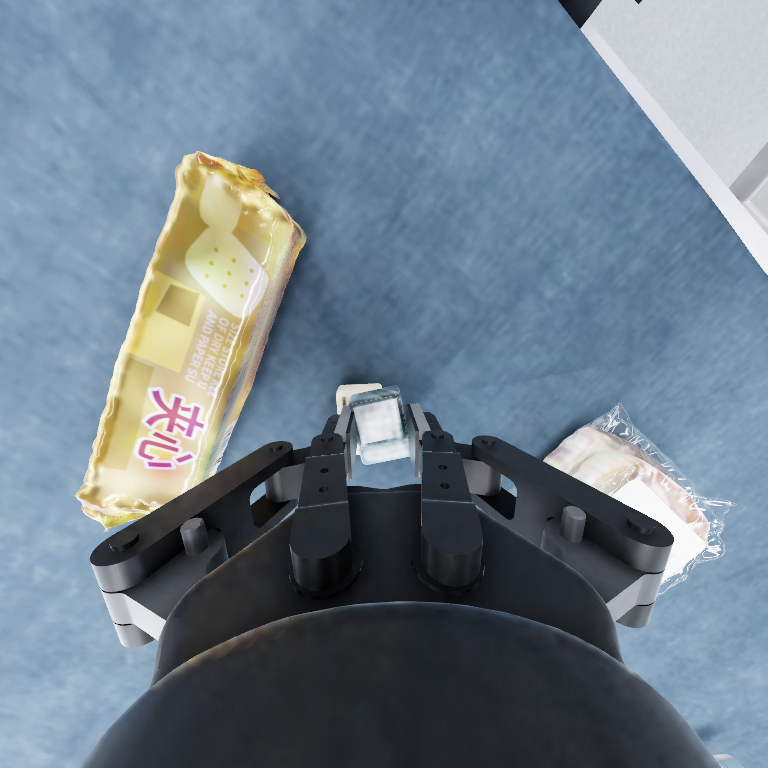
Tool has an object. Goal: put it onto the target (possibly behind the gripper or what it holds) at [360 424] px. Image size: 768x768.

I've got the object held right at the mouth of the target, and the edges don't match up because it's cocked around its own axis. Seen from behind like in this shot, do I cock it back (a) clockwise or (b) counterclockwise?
a
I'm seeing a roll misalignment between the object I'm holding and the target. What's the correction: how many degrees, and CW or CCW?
10° CW
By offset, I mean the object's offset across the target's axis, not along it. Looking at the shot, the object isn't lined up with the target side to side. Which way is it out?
Right
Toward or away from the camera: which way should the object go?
Away from the camera
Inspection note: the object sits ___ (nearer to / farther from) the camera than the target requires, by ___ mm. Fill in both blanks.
Nearer to, 4.8 mm
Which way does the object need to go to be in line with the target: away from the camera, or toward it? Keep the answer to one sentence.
It needs to go away from the camera.
